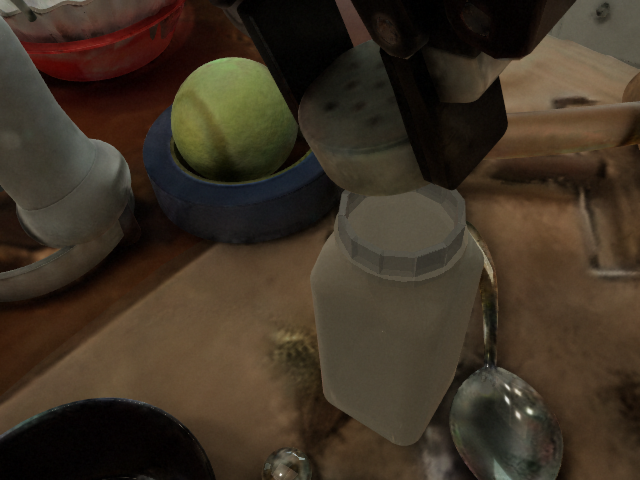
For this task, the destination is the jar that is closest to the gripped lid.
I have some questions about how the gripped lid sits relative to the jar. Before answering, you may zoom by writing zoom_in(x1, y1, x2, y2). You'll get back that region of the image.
zoom_in(260, 0, 590, 330)
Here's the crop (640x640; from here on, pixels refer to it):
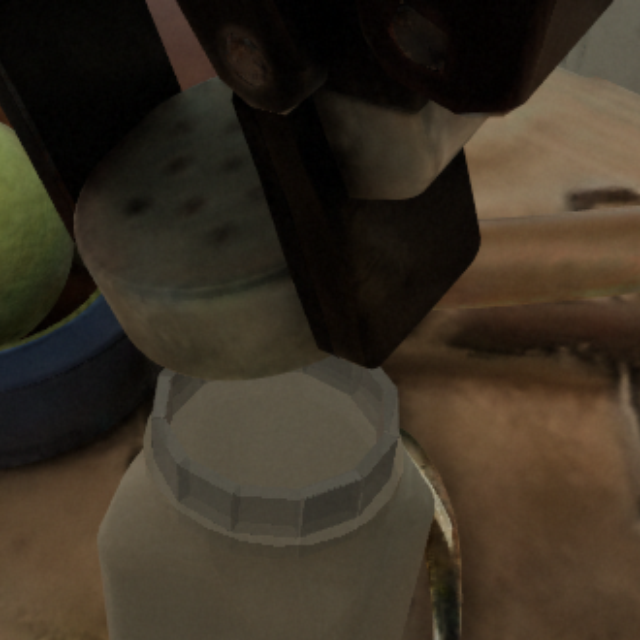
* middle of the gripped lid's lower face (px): (269, 262)
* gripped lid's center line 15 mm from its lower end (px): (232, 173)
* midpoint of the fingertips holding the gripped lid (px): (264, 253)
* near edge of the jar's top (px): (269, 499)
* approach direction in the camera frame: [0.05, 0.65, 0.76]
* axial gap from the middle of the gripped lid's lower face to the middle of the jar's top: 24.7 mm
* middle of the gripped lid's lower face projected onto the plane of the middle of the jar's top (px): (261, 397)
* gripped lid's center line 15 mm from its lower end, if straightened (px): (275, 162)

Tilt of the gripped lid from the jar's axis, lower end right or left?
right

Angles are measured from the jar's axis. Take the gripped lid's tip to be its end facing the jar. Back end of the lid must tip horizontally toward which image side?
Right

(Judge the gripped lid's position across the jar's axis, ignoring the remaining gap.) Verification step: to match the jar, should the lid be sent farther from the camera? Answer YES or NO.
NO

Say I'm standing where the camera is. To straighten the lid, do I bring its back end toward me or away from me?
Away
